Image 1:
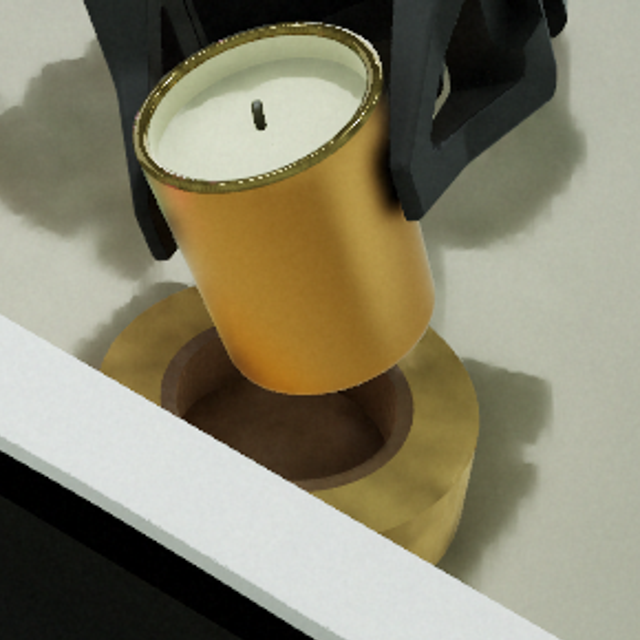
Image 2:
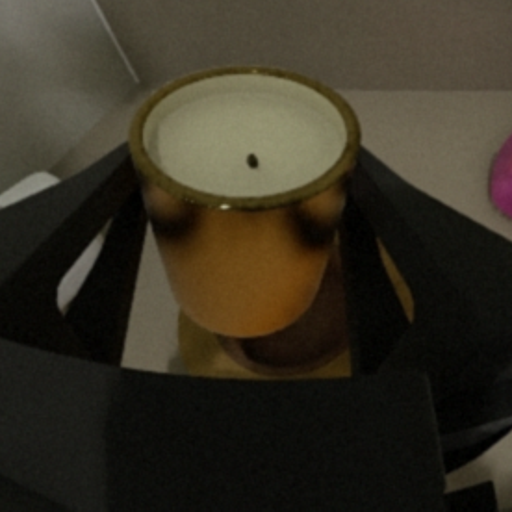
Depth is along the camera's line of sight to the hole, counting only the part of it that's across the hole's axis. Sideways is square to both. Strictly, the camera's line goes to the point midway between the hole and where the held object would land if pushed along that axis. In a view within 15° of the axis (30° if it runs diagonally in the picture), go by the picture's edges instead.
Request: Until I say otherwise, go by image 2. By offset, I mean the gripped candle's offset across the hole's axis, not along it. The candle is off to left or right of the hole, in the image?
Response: Left

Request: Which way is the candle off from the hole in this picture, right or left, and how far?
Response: Left, 7.2 mm

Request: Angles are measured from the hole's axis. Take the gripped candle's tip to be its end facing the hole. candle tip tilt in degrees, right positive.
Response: -19
